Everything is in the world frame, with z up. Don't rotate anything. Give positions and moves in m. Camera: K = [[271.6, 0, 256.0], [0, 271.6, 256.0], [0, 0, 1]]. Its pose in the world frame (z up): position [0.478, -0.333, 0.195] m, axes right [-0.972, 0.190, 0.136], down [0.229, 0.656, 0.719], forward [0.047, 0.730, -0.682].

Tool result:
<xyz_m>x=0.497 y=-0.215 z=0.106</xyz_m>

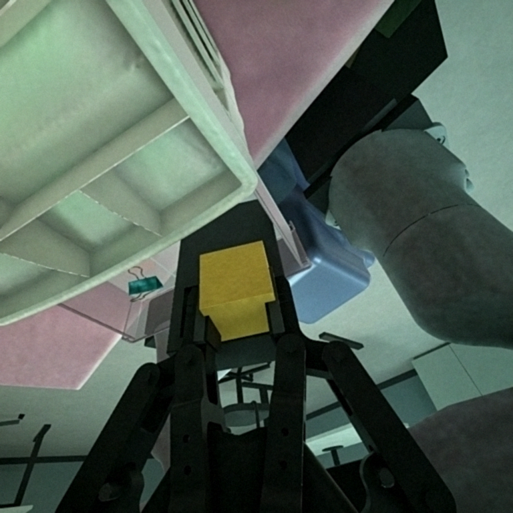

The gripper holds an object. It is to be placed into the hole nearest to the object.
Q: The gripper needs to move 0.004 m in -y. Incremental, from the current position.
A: x=0.000 y=-0.004 z=0.000
